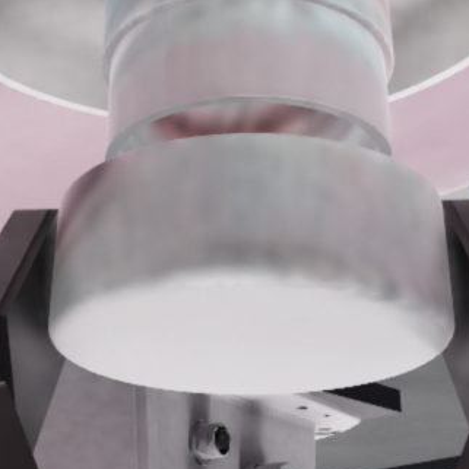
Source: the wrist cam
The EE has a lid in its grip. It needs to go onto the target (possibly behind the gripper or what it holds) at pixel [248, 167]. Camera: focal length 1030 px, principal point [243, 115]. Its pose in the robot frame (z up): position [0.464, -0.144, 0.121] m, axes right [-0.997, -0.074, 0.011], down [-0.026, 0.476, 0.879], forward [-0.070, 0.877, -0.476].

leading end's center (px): [250, 219]
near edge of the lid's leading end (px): [249, 131]
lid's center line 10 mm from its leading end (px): [251, 285]
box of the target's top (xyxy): [107, 97, 392, 222]
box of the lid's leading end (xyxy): [58, 132, 442, 283]
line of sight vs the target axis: 64°
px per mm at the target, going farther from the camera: 2.7
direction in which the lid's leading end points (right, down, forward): [0.00, -0.88, 0.48]
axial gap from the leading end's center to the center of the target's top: 12.0 mm
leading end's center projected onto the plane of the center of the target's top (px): [249, 147]
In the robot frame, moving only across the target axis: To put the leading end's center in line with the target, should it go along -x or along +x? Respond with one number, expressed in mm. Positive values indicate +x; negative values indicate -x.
-0.5
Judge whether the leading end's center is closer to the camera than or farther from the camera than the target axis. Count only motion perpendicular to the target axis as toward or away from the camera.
closer
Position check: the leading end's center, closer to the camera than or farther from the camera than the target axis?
closer
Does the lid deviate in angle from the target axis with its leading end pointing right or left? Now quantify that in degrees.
0°
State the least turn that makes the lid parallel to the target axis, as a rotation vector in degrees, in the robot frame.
[0, 0, 0]
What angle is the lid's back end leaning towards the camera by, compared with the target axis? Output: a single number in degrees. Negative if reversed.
0
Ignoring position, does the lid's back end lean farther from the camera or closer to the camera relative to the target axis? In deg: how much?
0°
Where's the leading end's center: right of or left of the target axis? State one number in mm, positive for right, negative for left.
0.1
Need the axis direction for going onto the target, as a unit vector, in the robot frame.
[0.00, 0.00, -1.00]
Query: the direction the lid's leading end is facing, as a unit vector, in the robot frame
[-0.01, 0.00, -1.00]
